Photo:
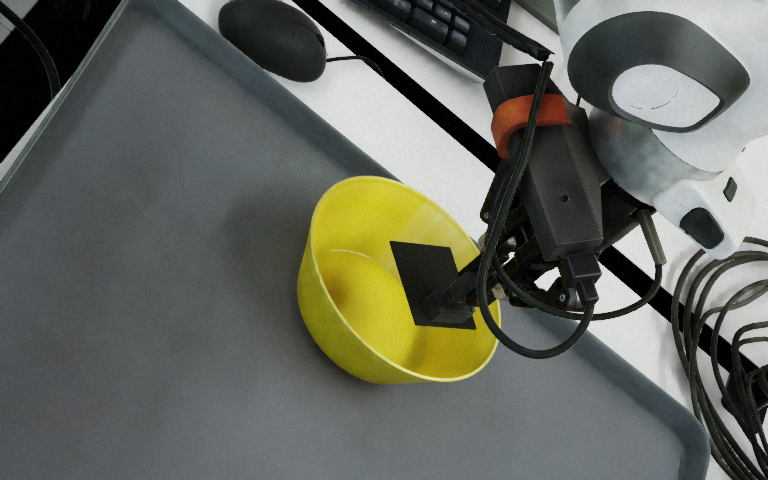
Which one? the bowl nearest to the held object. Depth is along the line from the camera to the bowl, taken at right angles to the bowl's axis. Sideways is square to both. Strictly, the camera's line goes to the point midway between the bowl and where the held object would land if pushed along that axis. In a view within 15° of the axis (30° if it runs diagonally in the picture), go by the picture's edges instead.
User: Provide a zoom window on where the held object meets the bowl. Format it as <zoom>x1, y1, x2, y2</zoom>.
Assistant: <zoom>240, 60, 660, 480</zoom>
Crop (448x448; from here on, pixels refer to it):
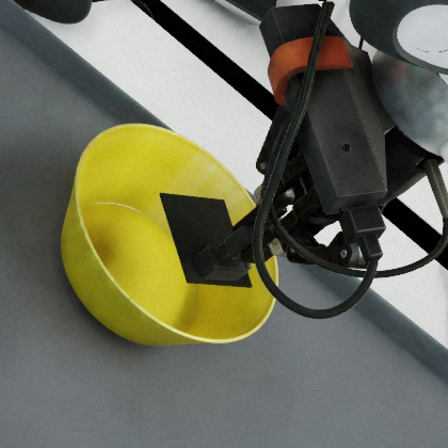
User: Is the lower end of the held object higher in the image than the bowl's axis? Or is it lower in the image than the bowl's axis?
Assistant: lower
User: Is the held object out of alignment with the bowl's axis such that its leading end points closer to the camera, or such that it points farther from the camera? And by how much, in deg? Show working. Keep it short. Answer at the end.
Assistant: Leading end at [205, 241]
50 mm back along its center line: [249, 205]
If it were straight, that would be at [248, 205]
The difference has a component of 0.2 px farther from the camera
At about 0.89 px/mm, that's 0.2 / 0.89 = 0.2 mm
Its rear end leans asin(0.2 / 50) = 0° that way
So: 0°
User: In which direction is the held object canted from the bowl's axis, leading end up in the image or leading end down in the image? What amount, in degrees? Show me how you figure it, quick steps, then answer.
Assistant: Leading end at [205, 241]
50 mm back along its center line: [249, 205]
If it were straight, that would be at [248, 205]
The difference has a component of 0.7 px down in the image
At about 1.46 px/mm, that's 0.7 / 1.46 = 0.5 mm
Its rear end leans asin(0.5 / 50) = 1° that way, so its leading end points up in the image
So: 1° up
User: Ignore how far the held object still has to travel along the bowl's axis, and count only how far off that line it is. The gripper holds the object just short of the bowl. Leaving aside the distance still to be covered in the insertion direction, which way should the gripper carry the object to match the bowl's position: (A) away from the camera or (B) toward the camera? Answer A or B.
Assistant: B
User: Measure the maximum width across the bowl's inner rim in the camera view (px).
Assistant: 244
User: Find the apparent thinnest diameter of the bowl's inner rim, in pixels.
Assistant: 156
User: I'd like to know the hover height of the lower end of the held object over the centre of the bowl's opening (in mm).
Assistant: 9.1
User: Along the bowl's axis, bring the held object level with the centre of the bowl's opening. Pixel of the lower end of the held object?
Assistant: [197, 247]
